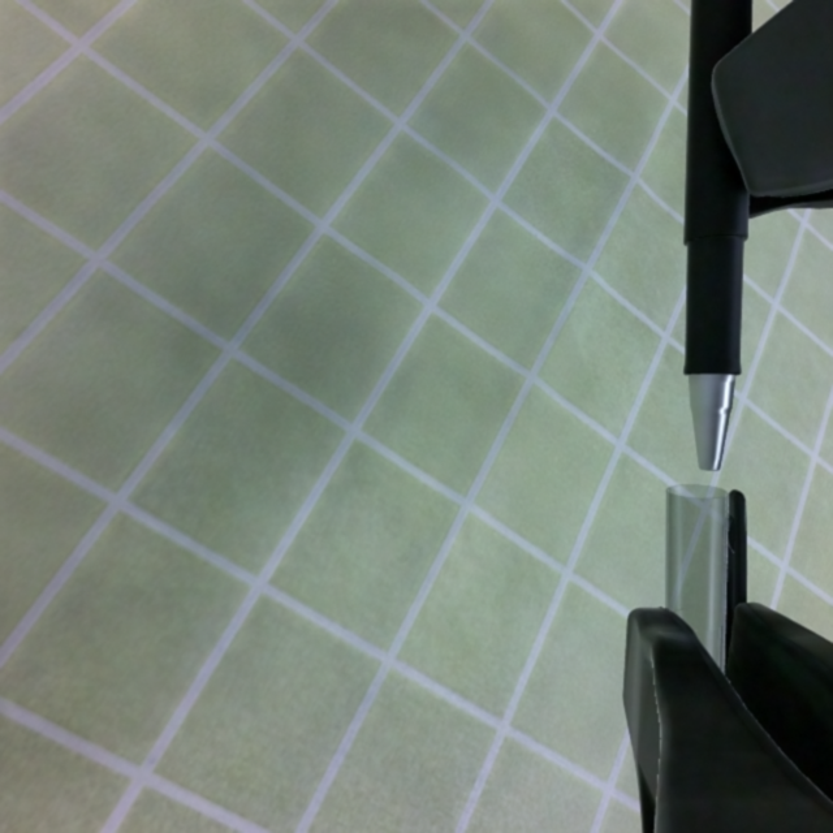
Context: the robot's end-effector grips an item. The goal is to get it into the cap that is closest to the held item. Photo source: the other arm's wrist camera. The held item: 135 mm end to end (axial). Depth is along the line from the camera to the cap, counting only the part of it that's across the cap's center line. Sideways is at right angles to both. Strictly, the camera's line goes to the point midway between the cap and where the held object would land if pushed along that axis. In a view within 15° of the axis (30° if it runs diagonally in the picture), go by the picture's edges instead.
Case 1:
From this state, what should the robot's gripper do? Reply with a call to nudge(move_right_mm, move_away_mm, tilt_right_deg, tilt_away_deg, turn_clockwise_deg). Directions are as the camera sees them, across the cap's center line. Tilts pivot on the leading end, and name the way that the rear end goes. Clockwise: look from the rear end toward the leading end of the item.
nudge(-1.9, 4.1, 0, -6, 0)
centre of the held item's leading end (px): (709, 470)
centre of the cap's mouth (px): (696, 491)
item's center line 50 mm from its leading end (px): (717, 158)
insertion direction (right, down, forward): [0.04, 0.99, 0.13]
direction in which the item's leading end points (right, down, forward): [-0.01, 1.00, 0.03]
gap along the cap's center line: 4.6 mm
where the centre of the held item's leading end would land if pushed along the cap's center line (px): (708, 497)
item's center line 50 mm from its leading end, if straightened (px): (715, 147)
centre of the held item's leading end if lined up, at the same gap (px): (697, 464)
